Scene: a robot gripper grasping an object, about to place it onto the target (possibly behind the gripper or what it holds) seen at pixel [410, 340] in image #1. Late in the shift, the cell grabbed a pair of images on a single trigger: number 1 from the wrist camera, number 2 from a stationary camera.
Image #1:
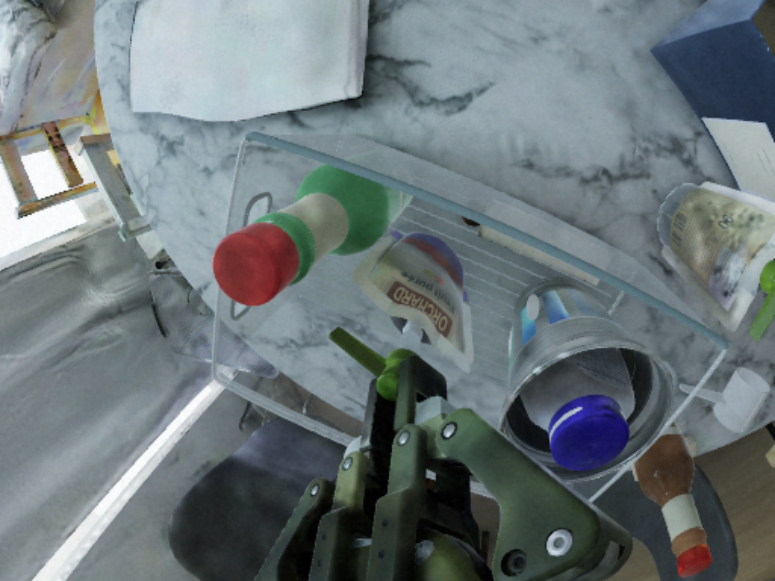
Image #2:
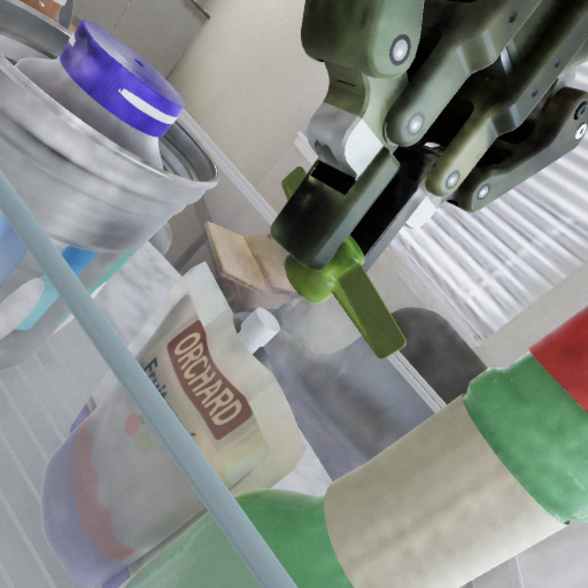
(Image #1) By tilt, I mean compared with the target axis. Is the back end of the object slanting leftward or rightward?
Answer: It slants leftward.
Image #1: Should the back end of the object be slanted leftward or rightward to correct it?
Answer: It should be slanted rightward.
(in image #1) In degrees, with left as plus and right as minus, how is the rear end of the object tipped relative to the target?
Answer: +8°
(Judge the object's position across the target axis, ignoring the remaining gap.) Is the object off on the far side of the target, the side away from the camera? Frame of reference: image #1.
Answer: Yes
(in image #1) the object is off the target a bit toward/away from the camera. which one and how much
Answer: away, 3 mm
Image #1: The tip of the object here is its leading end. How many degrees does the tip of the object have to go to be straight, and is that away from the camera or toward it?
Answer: 4°, toward the camera
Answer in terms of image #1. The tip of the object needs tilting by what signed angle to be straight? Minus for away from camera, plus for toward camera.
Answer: +4°
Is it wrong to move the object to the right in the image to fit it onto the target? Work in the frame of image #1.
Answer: Yes
